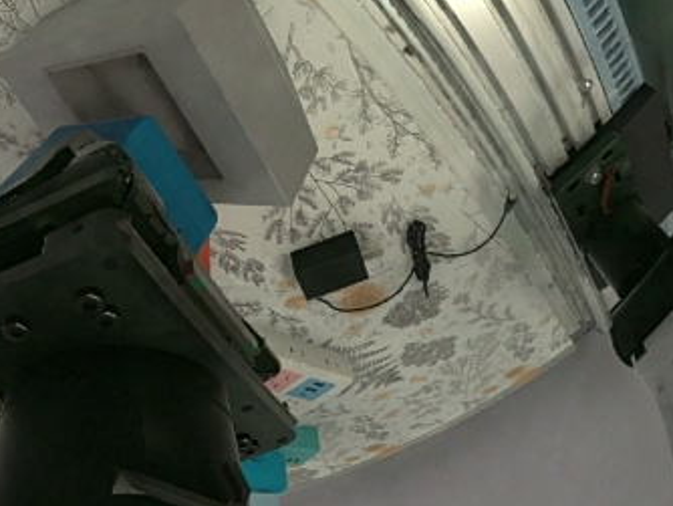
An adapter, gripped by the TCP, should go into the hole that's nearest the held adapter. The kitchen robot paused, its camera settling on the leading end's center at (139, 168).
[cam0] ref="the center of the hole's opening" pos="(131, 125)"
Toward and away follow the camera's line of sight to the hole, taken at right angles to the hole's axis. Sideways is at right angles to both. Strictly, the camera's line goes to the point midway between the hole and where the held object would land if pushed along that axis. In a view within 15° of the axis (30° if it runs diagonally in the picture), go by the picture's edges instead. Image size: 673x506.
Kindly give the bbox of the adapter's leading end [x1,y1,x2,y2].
[65, 112, 221, 214]
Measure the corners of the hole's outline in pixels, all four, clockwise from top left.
(47, 72), (144, 51), (225, 180), (123, 177)
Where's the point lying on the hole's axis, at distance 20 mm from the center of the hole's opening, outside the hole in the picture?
(104, 157)
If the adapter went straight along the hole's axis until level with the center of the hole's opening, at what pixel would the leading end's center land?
(147, 158)
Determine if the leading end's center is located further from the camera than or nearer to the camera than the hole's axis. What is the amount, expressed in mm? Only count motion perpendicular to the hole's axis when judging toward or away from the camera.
further, 14.3 mm
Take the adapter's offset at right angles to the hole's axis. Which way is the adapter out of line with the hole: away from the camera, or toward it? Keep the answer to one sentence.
It is out of line away from the camera.
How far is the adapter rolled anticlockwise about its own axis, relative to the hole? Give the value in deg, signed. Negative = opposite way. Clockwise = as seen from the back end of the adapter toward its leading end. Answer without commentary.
1.1
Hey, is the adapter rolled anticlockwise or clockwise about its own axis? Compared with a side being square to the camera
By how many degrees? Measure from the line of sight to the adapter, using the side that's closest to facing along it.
clockwise, 31.4°
